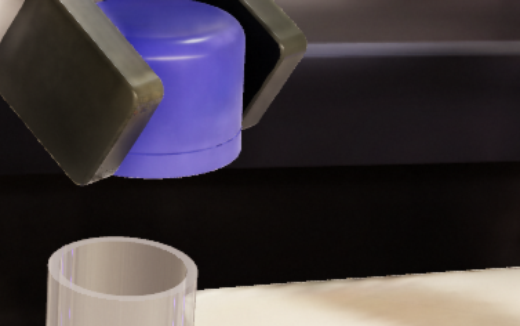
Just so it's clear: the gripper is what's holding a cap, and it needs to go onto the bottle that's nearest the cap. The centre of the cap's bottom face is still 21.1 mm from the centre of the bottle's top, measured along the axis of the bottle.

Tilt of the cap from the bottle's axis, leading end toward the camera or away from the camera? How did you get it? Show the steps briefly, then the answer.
If it were straight, the cap would be seen about 68° from end-on
It's seen about 71° from end-on
Its top leans 71 - 68 = 3° away from the camera, so its leading end points toward the camera
Answer: toward
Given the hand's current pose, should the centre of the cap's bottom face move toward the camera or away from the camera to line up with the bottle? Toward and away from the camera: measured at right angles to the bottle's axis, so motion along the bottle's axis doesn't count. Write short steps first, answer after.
Leading end at (150, 147), bottle at (123, 267)
Gap along the axis ≈ 21.1 mm
Pushed straight on, it lands at (142, 264)
Its miss has a component of 4.8 px away from the camera
Scale that way ≈ 2.51 px/mm
Offset = 4.8 / 2.51 = 1.9 mm
Answer: toward
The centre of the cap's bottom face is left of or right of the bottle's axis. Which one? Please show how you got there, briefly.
Leading end at (150, 147), bottle at (123, 267)
Gap along the axis ≈ 21.1 mm
Pushed straight on, it lands at (142, 264)
Its miss has a component of 19.4 px right
Scale that way ≈ 5.93 px/mm
Offset = 19.4 / 5.93 = 3.3 mm
Answer: right
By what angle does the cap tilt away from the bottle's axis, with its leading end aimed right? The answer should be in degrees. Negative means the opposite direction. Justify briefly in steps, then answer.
Leading end at (150, 147)
20 mm back along its center line: (151, 30)
If it were straight, that would be at (157, 31)
The difference has a component of 5.8 px left
At about 6.23 px/mm, that's 5.8 / 6.23 = 0.9 mm
Its top leans asin(0.9 / 20) = 3° that way, so its leading end points right
Answer: 3
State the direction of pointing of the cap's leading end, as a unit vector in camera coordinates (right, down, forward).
[-0.02, 0.91, 0.41]
